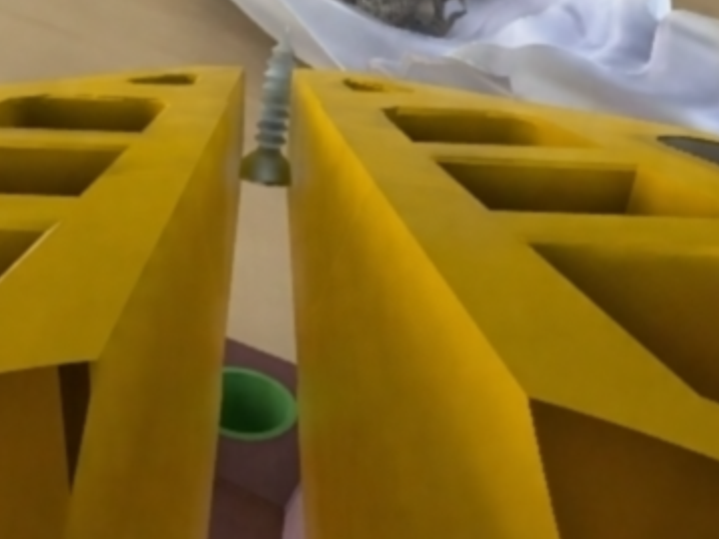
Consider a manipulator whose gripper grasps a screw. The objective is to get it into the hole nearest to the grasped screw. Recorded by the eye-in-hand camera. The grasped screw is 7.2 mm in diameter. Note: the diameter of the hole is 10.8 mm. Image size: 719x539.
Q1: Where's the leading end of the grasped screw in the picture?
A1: [264, 181]
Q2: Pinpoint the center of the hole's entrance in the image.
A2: [240, 400]
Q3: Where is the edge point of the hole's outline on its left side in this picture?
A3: [191, 391]
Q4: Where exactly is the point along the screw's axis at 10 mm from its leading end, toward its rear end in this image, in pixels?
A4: [278, 87]
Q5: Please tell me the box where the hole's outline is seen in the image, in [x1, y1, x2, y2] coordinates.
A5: [191, 371, 288, 433]
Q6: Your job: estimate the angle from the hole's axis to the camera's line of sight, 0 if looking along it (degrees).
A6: 60
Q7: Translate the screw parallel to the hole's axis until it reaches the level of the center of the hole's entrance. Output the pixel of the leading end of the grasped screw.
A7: [228, 427]
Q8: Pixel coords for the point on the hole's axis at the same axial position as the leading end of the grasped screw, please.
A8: [272, 171]
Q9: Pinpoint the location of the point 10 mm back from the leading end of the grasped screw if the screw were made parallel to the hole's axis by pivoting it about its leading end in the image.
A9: [277, 87]
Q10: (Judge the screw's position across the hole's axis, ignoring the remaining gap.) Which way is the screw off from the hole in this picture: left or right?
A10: left
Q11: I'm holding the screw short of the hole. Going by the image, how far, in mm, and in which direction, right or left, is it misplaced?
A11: 1 mm, left
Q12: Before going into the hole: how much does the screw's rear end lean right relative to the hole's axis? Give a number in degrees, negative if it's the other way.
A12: 0
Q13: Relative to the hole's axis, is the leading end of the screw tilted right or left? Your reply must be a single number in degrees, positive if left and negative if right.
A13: 0
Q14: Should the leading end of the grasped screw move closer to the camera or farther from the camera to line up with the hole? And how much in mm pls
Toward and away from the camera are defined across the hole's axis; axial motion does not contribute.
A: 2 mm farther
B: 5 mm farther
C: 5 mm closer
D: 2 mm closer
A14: B
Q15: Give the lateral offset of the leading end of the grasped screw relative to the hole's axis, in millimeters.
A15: 5
